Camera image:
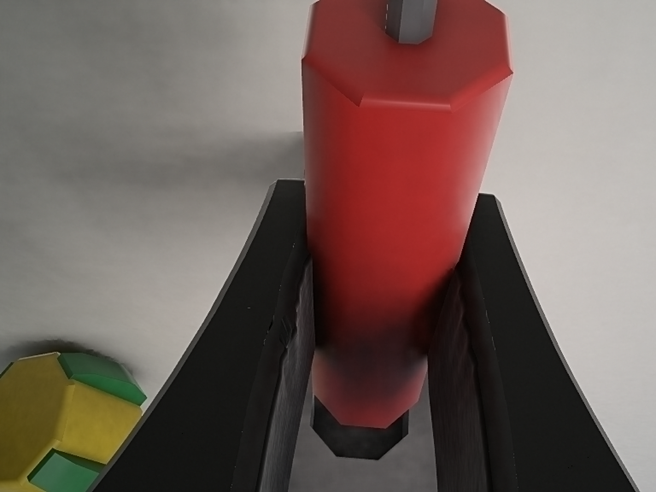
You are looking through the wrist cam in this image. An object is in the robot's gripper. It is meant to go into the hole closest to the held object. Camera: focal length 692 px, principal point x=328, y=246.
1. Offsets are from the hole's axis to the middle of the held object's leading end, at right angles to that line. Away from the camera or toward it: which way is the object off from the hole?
toward
